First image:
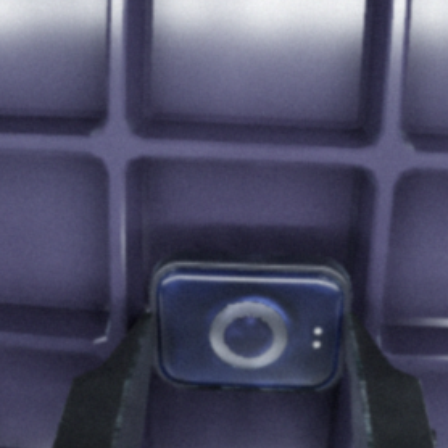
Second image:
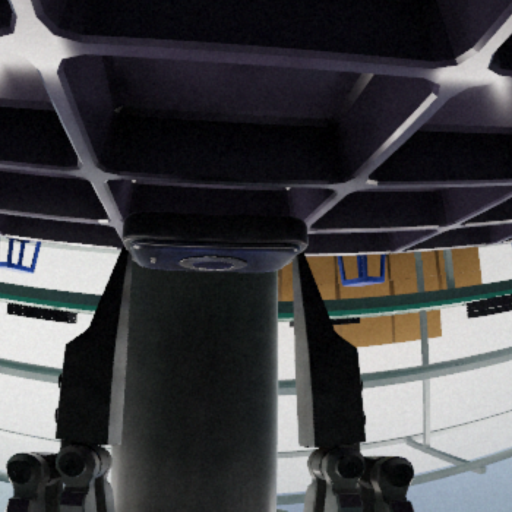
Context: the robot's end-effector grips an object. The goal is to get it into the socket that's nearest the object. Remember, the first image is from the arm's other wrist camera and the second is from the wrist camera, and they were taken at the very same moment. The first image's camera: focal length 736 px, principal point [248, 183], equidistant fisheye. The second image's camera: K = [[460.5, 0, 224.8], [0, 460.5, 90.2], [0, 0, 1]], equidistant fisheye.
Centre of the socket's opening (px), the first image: [246, 261]
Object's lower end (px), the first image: [249, 317]
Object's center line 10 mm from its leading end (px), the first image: [248, 335]
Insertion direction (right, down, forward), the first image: [0.03, -0.26, 0.97]
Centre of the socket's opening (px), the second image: [216, 211]
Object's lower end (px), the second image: [213, 231]
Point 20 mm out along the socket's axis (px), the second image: [214, 270]
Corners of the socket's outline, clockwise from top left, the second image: [101, 177], [342, 188], [295, 231], [122, 224]
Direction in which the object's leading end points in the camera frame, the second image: [0.00, -0.84, 0.55]
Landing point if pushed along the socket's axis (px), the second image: [214, 201]
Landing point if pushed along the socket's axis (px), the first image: [250, 302]
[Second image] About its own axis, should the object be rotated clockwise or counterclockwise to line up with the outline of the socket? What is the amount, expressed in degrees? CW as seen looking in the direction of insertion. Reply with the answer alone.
Clockwise, 1°
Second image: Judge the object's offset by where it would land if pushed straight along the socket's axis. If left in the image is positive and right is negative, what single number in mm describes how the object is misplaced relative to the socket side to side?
+0.7 mm
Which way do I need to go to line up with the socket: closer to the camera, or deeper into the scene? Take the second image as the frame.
Deeper into the scene.
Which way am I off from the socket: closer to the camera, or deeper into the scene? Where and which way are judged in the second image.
Closer to the camera.
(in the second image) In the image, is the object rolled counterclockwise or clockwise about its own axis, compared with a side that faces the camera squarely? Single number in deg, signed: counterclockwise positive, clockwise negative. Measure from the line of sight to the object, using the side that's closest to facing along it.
-4
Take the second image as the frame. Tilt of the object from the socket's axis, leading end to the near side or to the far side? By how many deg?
Far side, 3°
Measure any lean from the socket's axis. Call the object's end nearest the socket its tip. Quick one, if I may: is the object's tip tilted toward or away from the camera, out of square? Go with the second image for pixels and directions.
Away
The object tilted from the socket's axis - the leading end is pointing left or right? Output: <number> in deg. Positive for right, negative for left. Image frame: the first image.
0
